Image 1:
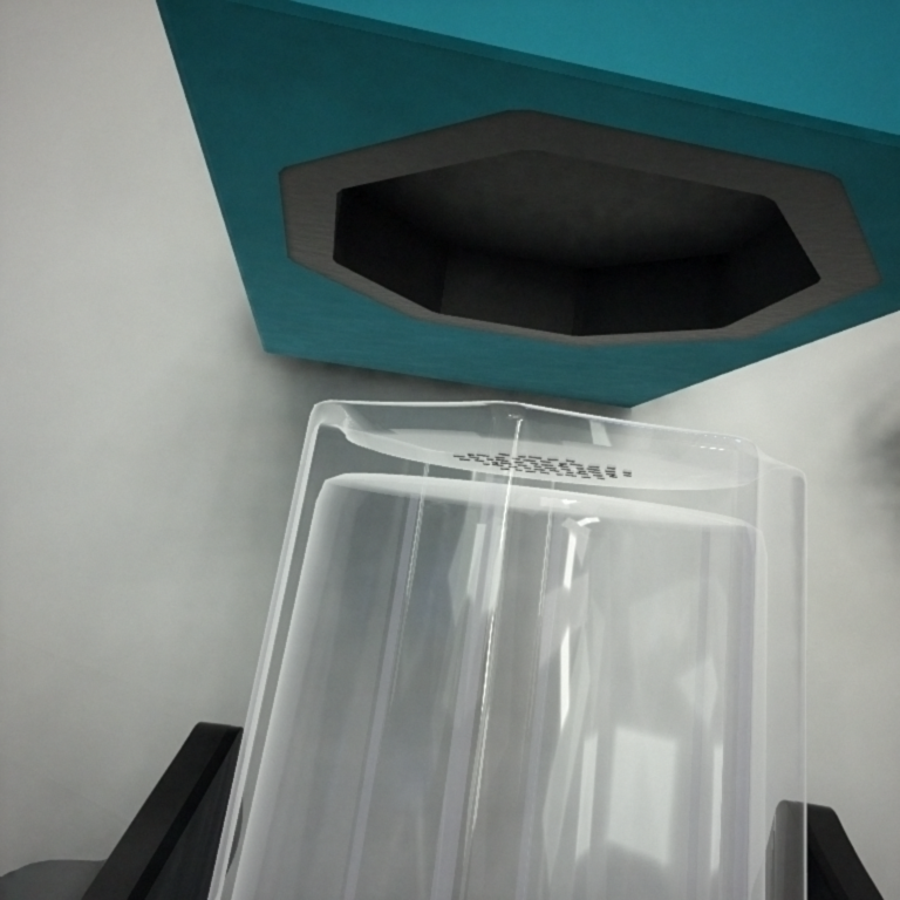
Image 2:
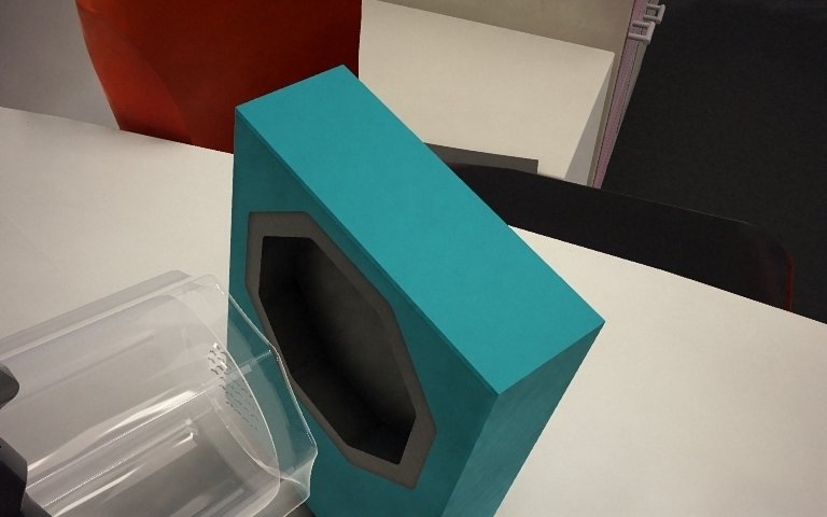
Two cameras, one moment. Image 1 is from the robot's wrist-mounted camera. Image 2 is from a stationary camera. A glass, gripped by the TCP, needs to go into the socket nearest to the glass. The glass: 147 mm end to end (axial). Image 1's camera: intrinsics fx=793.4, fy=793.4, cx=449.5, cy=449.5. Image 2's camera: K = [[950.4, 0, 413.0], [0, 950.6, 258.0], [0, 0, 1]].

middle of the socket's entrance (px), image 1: (559, 270)
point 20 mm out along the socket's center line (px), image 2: (271, 383)
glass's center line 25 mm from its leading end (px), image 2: (158, 429)
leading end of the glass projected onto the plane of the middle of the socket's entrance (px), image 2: (329, 332)
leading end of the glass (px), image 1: (543, 445)
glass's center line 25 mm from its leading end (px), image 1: (523, 622)
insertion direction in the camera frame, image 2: [0.76, -0.42, 0.50]
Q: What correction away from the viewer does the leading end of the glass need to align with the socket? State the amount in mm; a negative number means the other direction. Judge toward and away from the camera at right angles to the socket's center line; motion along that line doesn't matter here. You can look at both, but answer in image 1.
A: +7
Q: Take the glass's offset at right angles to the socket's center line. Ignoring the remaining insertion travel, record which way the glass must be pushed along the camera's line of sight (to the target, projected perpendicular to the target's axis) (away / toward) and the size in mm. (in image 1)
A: Away, 7 mm
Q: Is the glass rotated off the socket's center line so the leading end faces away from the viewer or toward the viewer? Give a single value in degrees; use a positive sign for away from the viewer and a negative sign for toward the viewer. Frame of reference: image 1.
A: -1
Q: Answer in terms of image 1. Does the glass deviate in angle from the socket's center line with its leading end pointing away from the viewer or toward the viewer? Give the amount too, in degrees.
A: 1° toward
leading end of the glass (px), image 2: (243, 381)
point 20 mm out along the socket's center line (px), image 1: (546, 396)
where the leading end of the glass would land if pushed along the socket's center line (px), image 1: (564, 253)
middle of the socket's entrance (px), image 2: (330, 349)
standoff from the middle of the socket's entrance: 28 mm
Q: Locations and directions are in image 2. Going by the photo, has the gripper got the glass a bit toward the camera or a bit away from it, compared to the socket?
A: A bit toward the camera, 6 mm.
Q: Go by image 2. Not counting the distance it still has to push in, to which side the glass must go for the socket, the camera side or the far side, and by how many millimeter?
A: To the far side, 6 mm.
